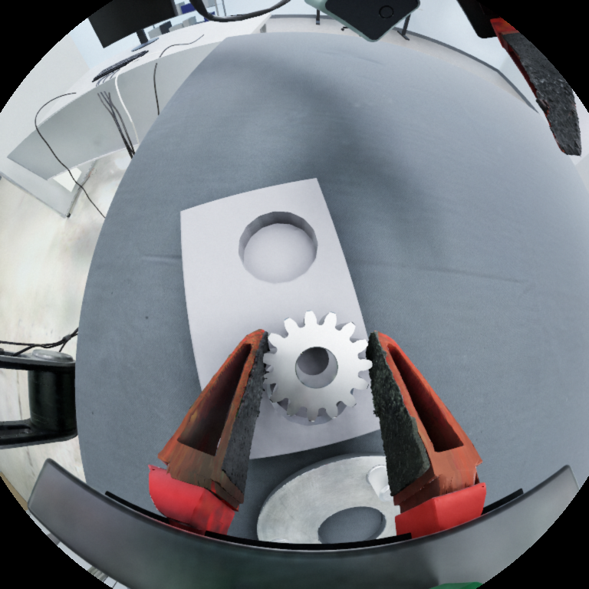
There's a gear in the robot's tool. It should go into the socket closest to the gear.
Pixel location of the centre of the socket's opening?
(310, 383)
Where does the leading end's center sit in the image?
(312, 359)
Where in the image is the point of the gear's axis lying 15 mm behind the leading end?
(314, 363)
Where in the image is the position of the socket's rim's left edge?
(266, 383)
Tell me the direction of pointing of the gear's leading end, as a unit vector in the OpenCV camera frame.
[0.02, 0.15, 0.99]
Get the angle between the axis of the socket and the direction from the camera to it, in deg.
9
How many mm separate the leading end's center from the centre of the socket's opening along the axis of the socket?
Hard to tell from nearly end-on: about 7 to 21 mm. A side view would help.
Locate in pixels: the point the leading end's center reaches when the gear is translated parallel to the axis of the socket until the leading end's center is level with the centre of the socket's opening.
(311, 358)
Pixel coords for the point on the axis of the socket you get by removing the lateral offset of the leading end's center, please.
(312, 387)
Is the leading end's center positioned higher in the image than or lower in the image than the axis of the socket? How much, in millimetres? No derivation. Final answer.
13.3 mm higher
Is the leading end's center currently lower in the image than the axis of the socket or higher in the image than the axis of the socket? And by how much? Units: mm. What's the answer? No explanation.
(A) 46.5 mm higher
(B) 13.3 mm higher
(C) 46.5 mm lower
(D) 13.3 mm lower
B
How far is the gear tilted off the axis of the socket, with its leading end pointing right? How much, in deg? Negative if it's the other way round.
0
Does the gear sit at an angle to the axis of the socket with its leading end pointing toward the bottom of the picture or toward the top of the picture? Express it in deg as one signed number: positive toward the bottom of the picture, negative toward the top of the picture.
-4
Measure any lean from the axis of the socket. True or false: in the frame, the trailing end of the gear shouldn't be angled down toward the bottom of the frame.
True
